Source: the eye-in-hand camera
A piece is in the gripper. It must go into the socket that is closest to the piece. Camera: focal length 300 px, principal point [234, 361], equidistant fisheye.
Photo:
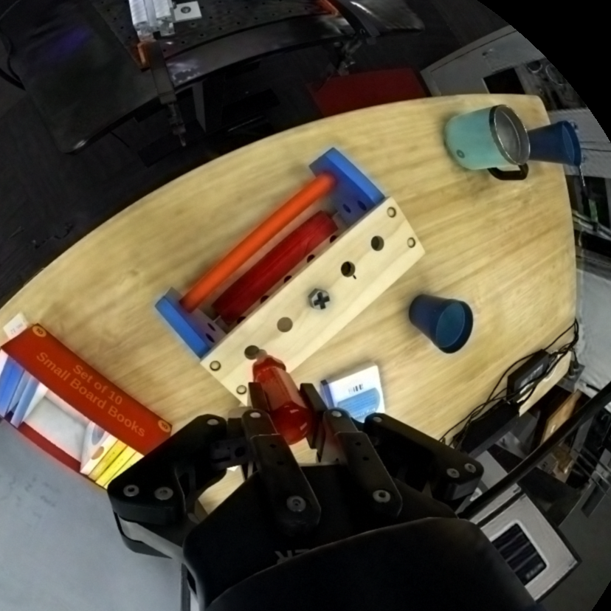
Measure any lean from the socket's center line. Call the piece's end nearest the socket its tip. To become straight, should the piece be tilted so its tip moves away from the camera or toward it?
It should be tilted so its tip moves toward the camera.
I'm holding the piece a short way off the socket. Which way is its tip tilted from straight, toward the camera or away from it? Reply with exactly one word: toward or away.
away
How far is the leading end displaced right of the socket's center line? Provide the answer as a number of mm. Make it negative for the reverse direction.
6.9
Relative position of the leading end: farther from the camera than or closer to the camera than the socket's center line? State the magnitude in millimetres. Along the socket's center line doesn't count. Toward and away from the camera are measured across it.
6.4 mm closer
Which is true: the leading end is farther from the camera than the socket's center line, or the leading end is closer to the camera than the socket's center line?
closer
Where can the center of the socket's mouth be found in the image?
[252, 352]
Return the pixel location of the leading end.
[259, 351]
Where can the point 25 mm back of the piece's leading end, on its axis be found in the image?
[263, 359]
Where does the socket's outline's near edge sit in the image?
[250, 345]
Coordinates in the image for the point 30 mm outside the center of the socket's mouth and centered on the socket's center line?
[256, 366]
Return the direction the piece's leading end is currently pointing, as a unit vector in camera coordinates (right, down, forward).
[-0.04, -0.31, 0.95]
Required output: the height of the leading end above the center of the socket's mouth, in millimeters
16.3
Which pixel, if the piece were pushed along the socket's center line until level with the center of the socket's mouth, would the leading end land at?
[257, 344]
